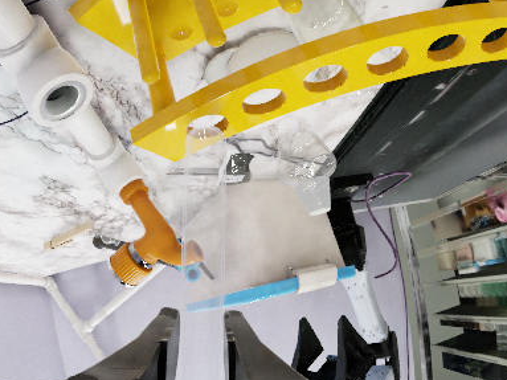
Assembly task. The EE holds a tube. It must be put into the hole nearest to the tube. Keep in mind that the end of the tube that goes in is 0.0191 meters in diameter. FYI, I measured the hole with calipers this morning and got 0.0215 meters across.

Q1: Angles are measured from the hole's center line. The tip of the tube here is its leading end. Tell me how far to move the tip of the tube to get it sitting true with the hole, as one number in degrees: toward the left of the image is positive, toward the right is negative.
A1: 14°
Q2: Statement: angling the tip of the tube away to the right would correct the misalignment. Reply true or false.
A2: false
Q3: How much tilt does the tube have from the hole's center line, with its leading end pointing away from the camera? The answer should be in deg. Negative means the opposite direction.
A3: -5
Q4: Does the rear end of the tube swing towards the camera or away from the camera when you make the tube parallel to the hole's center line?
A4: Towards
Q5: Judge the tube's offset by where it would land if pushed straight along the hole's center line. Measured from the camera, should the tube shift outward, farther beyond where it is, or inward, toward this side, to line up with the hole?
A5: Outward
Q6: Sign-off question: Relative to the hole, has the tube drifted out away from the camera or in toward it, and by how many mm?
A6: In toward the camera, 9 mm
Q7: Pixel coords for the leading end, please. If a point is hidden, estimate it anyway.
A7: (206, 126)
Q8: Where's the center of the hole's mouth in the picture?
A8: (207, 127)
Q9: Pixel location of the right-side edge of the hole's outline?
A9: (228, 122)
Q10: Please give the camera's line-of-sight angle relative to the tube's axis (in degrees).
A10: 65
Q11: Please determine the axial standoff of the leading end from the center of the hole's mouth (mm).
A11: 5
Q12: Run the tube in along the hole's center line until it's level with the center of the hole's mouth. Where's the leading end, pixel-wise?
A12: (204, 118)
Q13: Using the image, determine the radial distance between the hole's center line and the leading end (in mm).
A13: 9
